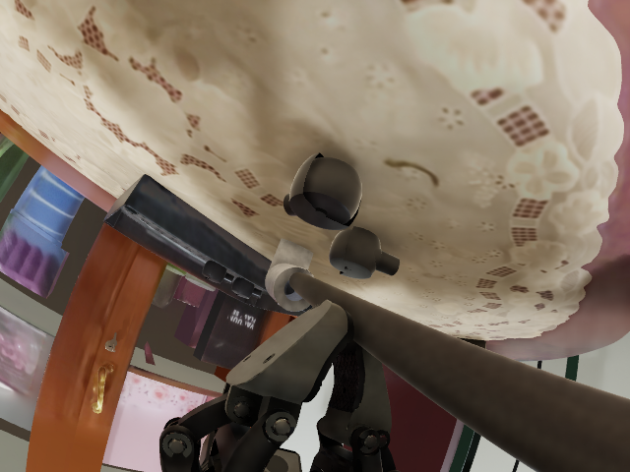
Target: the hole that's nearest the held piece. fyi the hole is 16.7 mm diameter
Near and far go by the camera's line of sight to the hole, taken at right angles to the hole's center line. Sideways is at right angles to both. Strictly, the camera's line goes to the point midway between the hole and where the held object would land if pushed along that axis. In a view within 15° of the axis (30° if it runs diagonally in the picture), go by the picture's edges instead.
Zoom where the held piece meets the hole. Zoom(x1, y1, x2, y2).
zoom(260, 220, 360, 320)
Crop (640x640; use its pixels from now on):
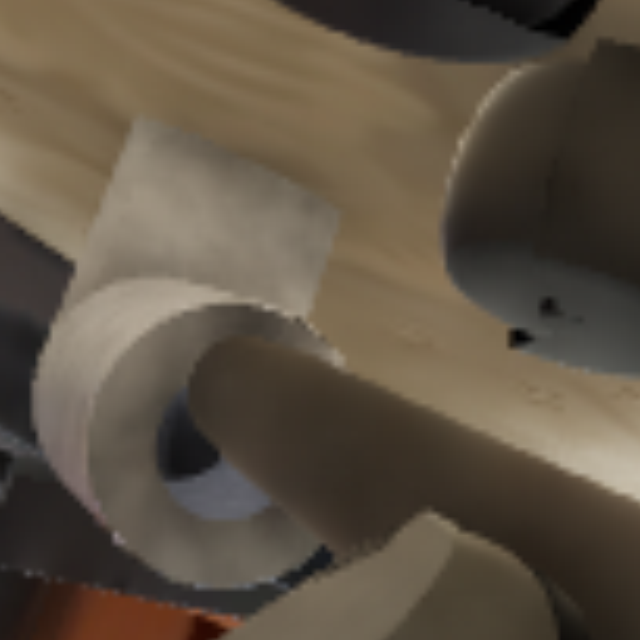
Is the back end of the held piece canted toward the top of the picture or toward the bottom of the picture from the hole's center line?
Down
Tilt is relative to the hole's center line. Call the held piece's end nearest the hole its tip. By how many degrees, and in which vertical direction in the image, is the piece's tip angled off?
2° up
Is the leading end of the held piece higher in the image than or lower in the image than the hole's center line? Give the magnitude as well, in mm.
Higher, 6.0 mm
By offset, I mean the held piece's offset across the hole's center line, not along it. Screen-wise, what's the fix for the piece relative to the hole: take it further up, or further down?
Take it further down on the screen.
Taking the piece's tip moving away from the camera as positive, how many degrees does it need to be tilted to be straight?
-3°
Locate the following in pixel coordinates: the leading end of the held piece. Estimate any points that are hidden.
(242, 392)
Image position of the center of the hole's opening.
(228, 446)
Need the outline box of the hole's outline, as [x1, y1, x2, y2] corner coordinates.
[155, 372, 300, 519]
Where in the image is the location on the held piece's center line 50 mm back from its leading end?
(354, 464)
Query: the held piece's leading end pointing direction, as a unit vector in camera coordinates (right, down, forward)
[-0.24, 0.03, 0.97]
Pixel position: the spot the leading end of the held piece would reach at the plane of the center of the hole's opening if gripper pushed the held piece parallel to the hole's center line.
(238, 390)
